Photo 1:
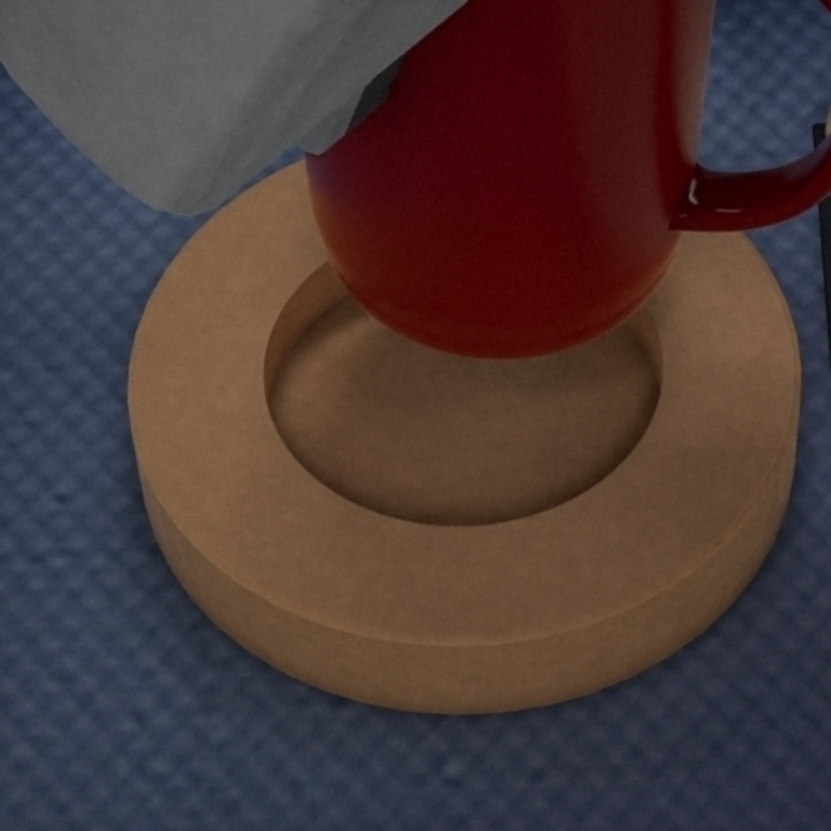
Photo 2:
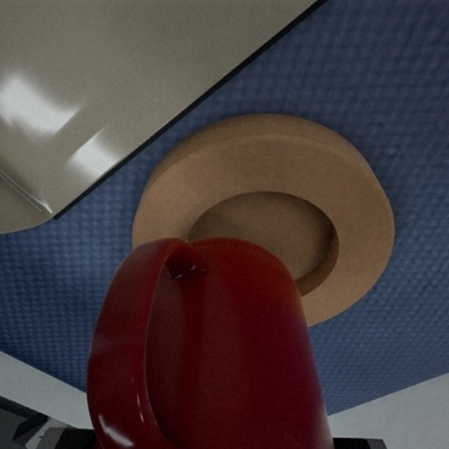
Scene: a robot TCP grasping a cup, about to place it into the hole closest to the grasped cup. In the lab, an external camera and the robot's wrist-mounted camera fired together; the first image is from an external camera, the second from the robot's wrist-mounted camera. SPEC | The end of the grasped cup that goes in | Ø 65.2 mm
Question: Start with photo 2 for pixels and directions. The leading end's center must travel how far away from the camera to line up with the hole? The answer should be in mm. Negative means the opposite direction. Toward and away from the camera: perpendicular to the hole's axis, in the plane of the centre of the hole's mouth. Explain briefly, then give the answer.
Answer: Photo 2: leading end at (221, 291), hole at (261, 255)
Photo 1: leading end at (500, 225), hole at (462, 365)
Let g be the gap along the axis, d the offset away from photo 2's camera, and s the offset to the right in photo 2
s ≈ -17.8 mm
In photo 2 it looks 14.0 mm out along the axis: 0.67 g + 0.74 d + 0.06 s = 14.0
In photo 1 it looks 7.6 mm across the axis (right is positive): -0.77 d - 0.63 s = 7.6
Solving: g = 17.3 mm, d = 4.7 mm
=> -4.7

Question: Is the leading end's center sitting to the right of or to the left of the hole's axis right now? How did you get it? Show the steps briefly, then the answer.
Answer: Leading end at (221, 291), hole at (261, 255)
Gap along the axis ≈ 17.2 mm
Pushed straight in, it lands at (222, 264)
Its miss has a component of 38.8 px to the left
Scale that way ≈ 2.18 px/mm
Offset = 38.8 / 2.18 = 17.8 mm
=> left

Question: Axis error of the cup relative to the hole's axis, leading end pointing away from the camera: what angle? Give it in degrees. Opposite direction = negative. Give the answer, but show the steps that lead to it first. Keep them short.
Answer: Leading end at (221, 291)
50 mm back along its center line: (217, 404)
If it were straight, that would be at (218, 406)
The difference has a component of 2.3 px nearer to the camera
At about 1.58 px/mm, that's 2.3 / 1.58 = 1.5 mm
Its rear end leans asin(1.5 / 50) = 2° that way, so its leading end points further from the camera
=> 2

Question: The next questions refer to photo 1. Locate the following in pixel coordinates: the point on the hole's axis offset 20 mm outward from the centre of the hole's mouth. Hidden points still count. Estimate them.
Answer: (459, 290)

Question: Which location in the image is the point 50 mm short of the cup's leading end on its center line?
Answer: (501, 19)

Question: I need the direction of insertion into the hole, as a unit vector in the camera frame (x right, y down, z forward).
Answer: [0.04, 0.62, 0.78]

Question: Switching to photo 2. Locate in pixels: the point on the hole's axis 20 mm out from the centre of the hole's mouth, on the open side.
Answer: (263, 288)

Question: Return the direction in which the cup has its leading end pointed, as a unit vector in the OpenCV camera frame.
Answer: [0.02, -0.59, 0.81]

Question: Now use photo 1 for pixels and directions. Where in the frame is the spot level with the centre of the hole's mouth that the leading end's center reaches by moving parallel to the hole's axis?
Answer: (502, 290)
